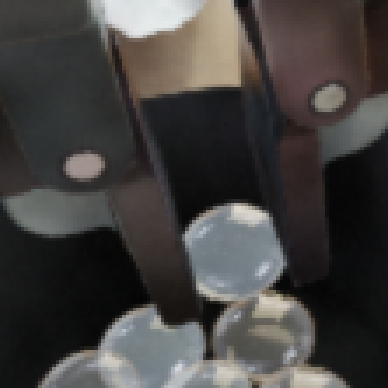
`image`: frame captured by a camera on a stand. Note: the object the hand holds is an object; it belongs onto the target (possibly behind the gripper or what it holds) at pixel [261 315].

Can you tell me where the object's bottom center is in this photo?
(236, 262)
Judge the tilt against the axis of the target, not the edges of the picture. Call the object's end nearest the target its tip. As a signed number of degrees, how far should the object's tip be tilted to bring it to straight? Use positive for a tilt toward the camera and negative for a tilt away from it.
+9°
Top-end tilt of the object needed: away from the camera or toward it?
The top end needs tilting 9° away from the camera.
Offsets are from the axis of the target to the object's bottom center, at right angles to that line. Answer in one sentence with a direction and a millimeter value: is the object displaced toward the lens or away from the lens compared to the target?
It is displaced 3.6 mm away from the lens.
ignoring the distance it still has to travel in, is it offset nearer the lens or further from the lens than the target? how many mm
further from the lens, 3.6 mm
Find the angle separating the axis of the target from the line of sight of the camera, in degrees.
42
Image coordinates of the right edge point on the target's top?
(292, 310)
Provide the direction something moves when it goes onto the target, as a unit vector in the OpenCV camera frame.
[-0.01, 0.82, 0.58]
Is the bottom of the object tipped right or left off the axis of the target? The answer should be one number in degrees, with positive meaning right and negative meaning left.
4
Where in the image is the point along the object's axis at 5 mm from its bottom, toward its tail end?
(232, 245)
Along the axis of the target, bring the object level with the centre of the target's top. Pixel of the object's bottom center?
(241, 303)
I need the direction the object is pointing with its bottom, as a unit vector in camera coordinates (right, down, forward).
[0.02, 0.70, 0.71]
